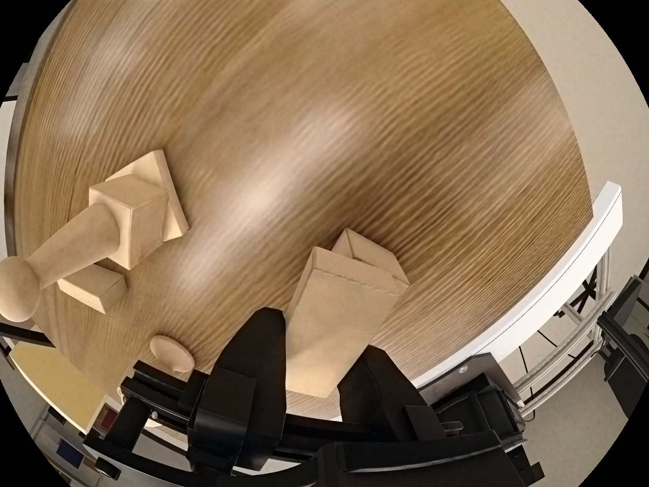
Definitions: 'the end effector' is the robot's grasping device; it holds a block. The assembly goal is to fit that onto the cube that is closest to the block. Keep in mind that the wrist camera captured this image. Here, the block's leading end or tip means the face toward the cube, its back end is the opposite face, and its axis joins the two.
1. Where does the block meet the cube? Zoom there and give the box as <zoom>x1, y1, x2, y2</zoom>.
<zoom>190, 210, 450, 470</zoom>
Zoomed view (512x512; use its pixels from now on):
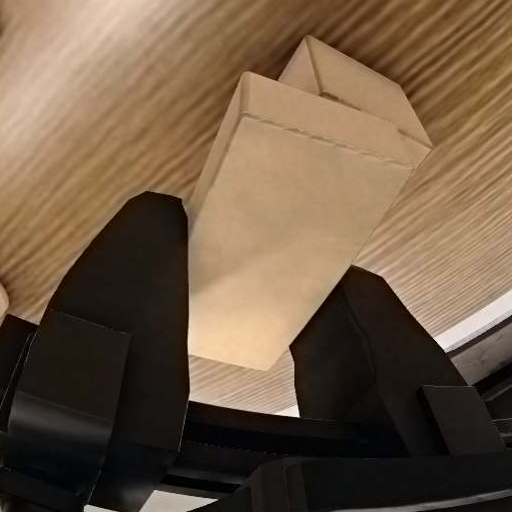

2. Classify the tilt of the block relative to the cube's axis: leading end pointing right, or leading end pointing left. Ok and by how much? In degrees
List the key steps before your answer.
Leading end at (257, 225)
10 mm back along its center line: (258, 261)
If it were straight, that would be at (257, 262)
The difference has a component of 0.7 px right
At about 5.55 px/mm, that's 0.7 / 5.55 = 0.1 mm
Its back end leans asin(0.1 / 10) = 1° that way, so its leading end points left
Answer: left, 1°

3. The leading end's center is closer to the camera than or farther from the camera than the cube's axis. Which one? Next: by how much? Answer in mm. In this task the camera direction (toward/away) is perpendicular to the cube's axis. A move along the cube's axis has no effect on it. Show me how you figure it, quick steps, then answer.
Leading end at (257, 225), cube at (342, 175)
Gap along the axis ≈ 10.4 mm
Pushed straight on, it lands at (258, 192)
Its miss has a component of 6.9 px farther from the camera
Scale that way ≈ 3.68 px/mm
Offset = 6.9 / 3.68 = 1.9 mm
Answer: farther, 1.9 mm

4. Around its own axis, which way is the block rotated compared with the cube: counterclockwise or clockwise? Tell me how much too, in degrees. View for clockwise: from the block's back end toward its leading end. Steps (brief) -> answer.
Across its leading end, its midline runs from (188, 204) to (323, 242)
Matched to the cube, that would run from (191, 197) to (319, 248)
So it's rolled about 7° counterclockwise
Answer: counterclockwise, 7°

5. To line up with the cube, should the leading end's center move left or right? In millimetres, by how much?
right, 18.1 mm

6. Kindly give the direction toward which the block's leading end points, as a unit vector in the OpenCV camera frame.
[-0.02, -0.40, 0.92]

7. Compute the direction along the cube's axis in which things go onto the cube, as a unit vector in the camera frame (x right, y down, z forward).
[-0.01, -0.41, 0.91]

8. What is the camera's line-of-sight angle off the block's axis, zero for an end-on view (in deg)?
42°

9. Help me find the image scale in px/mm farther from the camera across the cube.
3.7
